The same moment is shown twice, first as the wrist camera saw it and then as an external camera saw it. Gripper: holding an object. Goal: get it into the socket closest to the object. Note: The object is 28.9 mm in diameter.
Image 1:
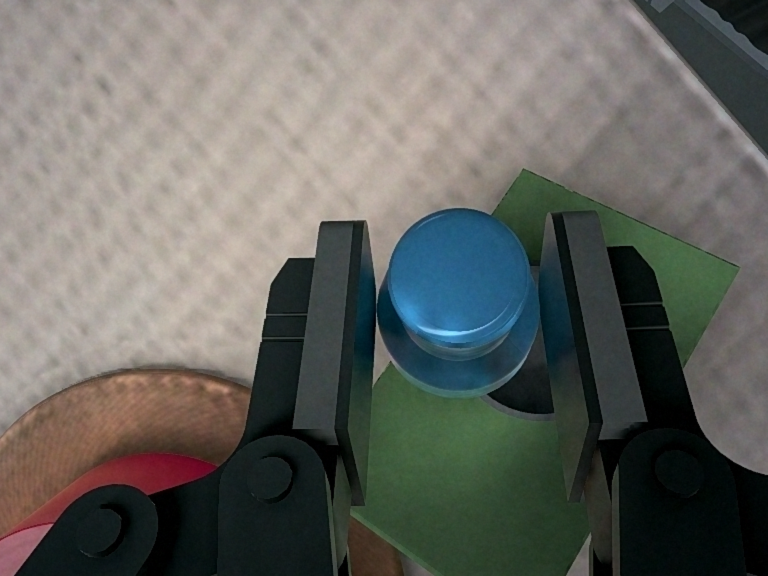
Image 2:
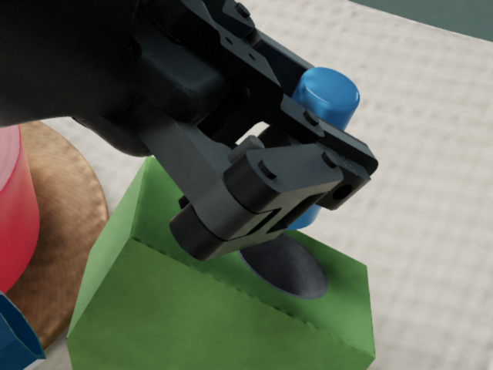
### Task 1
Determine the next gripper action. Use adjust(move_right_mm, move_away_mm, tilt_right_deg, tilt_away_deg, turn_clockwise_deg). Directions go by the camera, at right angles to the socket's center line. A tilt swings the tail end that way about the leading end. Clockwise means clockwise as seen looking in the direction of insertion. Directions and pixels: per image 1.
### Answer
adjust(15.5, 0.4, -4, 15, 0)

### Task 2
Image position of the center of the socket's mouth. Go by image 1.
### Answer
(538,336)

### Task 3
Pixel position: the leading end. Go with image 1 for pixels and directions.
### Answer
(457,322)

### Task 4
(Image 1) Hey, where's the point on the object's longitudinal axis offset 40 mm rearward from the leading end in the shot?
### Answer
(458,284)

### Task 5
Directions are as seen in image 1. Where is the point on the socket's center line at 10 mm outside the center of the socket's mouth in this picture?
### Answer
(539,318)

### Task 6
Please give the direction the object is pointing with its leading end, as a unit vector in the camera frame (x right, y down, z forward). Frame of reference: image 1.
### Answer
[0.09, 0.17, 0.98]

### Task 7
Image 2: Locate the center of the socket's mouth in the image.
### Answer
(281,260)

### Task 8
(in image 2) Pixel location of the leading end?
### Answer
(276,196)

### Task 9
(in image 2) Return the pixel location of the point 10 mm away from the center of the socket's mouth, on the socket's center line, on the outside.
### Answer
(297,237)

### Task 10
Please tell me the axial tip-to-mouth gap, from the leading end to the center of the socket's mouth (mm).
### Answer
13.1 mm

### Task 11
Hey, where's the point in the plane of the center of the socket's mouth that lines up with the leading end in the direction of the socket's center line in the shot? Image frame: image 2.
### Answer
(255,226)

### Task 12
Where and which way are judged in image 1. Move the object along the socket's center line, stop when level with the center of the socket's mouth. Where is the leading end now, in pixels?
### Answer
(462,345)

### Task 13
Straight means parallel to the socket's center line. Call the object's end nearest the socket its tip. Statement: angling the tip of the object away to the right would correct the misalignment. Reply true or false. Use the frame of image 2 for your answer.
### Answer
false

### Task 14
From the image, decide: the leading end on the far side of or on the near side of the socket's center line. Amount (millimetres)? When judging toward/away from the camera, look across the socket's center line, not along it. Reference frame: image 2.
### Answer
Far side, 8.8 mm
